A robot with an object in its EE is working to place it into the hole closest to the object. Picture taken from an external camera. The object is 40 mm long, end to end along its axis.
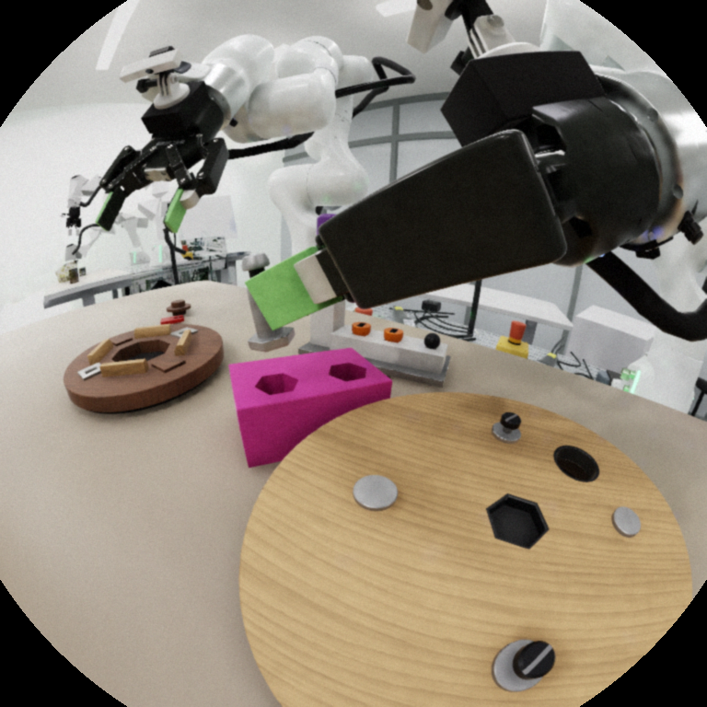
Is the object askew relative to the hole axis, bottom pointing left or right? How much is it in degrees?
10.5° right

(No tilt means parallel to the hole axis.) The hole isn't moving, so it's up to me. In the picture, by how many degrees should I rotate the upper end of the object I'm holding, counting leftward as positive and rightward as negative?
-10.5°

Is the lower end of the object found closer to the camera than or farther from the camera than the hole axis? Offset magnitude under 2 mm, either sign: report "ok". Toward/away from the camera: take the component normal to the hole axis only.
closer

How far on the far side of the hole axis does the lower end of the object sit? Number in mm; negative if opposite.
-5.7

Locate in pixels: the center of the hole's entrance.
(276, 383)

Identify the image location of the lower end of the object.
(273, 343)

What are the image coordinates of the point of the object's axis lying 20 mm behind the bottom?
(263, 300)

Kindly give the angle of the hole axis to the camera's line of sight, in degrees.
61.2

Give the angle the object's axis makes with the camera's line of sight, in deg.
72.2

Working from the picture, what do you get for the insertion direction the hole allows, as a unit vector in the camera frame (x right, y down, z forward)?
[-0.05, 0.92, 0.39]

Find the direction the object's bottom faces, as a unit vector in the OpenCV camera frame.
[0.14, 0.91, 0.39]

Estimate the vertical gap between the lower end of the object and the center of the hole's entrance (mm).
23.4

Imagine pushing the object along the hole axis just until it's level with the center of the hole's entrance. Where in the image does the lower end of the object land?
(276, 389)

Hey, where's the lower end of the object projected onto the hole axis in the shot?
(274, 339)

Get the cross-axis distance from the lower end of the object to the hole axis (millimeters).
5.8
